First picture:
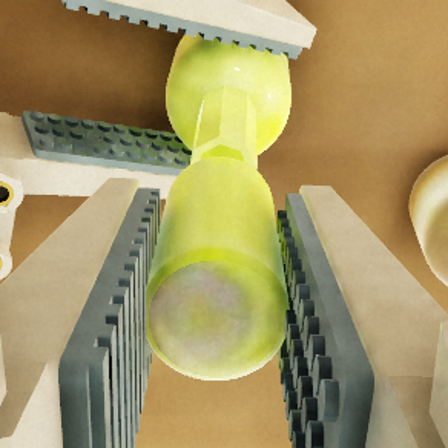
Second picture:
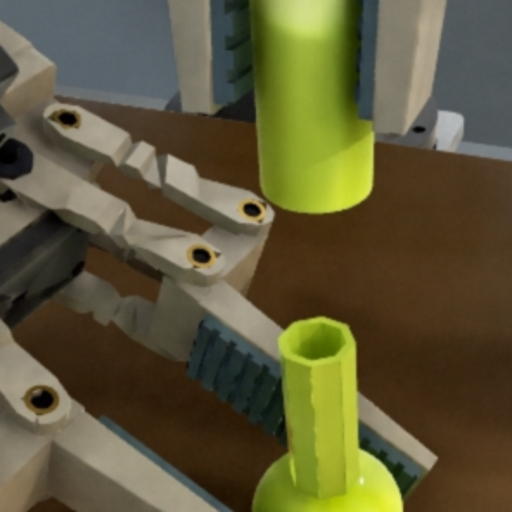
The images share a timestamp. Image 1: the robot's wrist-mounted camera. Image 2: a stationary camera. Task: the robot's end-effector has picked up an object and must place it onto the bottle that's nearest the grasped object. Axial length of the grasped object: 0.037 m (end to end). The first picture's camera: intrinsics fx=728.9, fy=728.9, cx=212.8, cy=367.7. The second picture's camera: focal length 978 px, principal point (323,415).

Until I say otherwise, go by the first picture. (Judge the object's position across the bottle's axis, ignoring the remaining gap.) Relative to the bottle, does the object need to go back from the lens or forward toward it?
Back from the lens, 4 mm.
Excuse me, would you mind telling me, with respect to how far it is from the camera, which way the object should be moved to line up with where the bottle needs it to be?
Farther from the camera
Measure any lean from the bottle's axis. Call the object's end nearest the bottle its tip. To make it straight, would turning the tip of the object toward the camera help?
Yes
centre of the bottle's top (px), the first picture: (222,170)
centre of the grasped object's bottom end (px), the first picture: (219,207)
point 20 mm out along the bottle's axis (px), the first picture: (219,215)
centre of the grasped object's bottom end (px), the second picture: (316,189)
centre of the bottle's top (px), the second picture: (316,340)
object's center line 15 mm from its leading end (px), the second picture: (315,90)
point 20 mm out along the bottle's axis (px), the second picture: (310,237)
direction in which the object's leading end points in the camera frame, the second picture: [0.01, 0.77, 0.64]
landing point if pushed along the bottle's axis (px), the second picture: (323,325)
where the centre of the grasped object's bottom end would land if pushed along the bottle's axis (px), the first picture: (223,148)
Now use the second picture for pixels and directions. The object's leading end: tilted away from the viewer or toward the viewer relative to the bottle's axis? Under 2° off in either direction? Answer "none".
toward
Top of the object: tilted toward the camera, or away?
Away
